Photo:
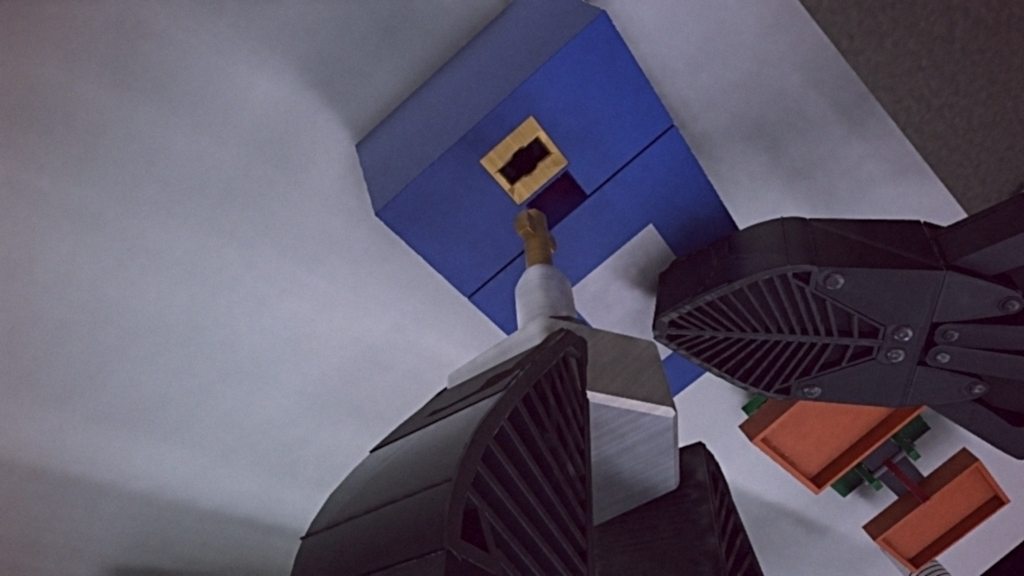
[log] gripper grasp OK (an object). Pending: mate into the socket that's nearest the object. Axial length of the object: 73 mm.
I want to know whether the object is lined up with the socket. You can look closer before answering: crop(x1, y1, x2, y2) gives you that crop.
crop(420, 110, 660, 350)
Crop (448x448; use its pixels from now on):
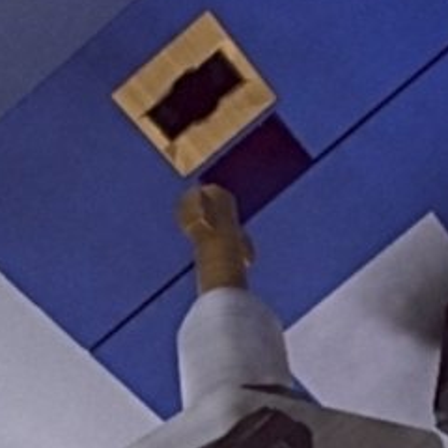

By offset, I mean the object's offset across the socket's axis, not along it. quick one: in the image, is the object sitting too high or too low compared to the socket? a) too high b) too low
b

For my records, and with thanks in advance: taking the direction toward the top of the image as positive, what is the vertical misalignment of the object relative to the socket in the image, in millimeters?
-5.9 mm

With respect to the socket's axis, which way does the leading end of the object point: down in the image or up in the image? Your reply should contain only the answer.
Up

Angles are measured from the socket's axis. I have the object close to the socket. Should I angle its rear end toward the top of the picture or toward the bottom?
Top

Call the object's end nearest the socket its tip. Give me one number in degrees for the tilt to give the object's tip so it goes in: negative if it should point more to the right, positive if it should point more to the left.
+13.6°

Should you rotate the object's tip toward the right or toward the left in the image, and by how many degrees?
Toward the left, 13.6°

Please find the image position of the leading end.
(210, 193)

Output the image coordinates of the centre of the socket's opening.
(196, 97)

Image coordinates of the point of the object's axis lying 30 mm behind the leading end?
(231, 344)

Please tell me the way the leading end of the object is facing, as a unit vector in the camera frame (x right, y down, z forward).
[-0.05, -0.65, 0.76]

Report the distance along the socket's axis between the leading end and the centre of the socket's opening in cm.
1.80 cm

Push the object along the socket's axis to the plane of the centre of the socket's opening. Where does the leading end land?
(170, 139)
